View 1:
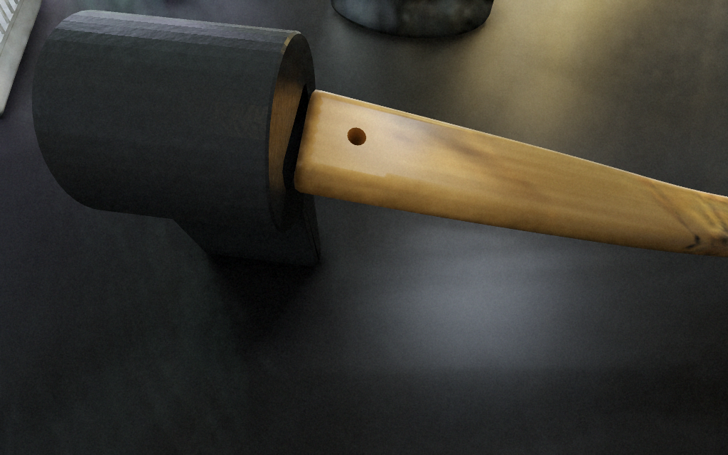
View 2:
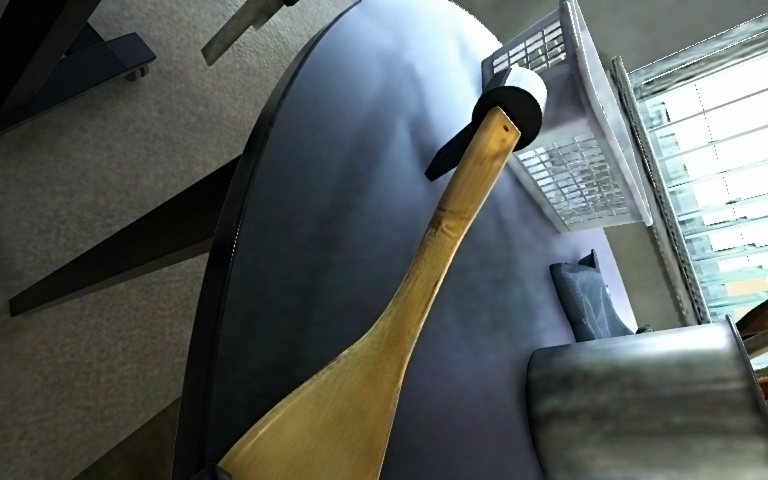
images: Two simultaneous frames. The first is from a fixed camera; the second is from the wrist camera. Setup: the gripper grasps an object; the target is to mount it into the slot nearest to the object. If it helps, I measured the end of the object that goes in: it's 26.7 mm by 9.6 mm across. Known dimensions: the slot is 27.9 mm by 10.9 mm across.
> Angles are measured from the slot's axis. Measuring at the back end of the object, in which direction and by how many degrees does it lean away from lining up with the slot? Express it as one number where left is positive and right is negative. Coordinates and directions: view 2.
+4°

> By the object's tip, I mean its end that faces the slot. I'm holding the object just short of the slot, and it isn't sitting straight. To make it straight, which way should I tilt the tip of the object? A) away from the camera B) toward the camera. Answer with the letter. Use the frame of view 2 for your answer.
A
